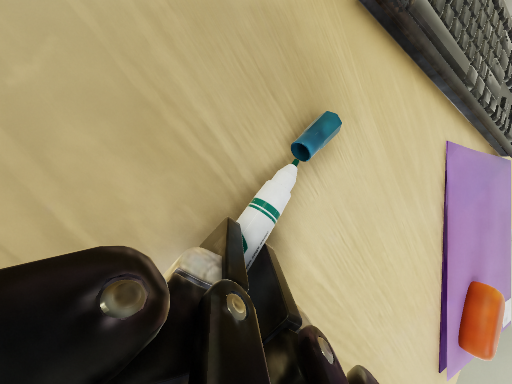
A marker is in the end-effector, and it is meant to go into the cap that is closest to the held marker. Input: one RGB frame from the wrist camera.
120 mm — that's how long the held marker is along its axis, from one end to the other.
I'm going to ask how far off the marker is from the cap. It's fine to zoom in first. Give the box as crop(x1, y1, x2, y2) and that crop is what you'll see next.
crop(250, 120, 350, 220)
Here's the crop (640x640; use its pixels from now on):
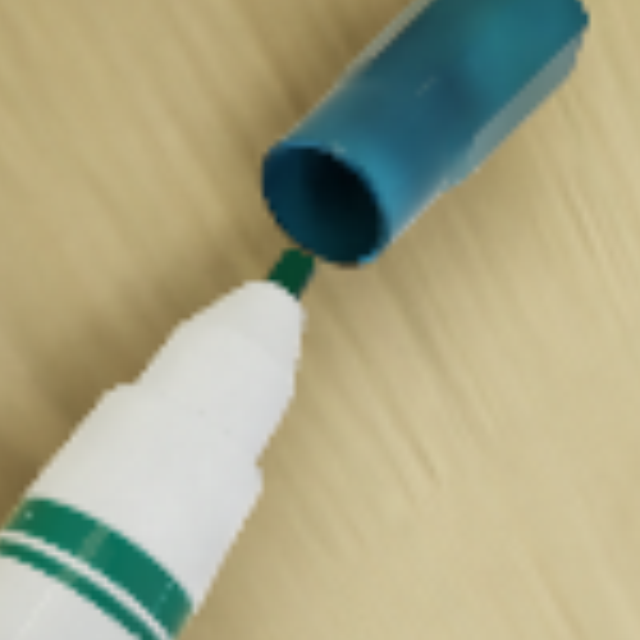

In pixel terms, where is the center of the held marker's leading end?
(307, 253)

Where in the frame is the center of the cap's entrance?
(321, 206)

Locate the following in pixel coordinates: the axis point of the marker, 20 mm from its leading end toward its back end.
(203, 411)

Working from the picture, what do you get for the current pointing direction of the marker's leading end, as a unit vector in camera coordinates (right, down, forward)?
[0.55, -0.77, 0.33]

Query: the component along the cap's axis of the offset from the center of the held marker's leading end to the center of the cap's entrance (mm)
3.6 mm

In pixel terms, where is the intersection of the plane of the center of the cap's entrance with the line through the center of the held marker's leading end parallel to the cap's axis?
(330, 231)

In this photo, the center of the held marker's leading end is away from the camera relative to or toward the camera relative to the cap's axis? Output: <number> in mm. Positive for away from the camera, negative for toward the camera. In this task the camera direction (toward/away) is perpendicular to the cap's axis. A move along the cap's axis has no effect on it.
+1.7

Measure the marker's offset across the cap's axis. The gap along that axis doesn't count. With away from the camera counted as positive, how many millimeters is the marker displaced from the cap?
1.7 mm

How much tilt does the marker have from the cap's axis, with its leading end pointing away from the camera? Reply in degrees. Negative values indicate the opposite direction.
+1

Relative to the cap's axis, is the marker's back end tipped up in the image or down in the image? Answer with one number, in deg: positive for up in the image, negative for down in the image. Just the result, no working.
-10

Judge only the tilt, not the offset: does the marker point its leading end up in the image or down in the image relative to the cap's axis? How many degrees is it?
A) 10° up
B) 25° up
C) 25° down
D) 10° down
A

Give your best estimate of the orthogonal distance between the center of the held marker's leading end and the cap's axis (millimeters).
2.8 mm
